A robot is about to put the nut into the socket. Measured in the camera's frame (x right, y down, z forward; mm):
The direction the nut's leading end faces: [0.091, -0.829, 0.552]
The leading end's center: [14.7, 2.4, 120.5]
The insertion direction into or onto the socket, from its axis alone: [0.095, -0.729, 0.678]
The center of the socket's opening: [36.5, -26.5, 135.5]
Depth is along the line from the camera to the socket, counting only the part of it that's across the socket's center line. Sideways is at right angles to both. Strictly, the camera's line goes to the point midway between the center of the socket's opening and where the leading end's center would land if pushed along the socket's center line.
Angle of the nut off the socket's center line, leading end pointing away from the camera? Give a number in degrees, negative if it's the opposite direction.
-9

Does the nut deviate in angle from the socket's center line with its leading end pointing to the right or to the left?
Right

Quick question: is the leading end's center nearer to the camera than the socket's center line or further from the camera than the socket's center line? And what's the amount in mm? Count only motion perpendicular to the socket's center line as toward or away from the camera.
5.0 mm further

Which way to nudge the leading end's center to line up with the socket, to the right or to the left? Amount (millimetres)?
20.0 mm right
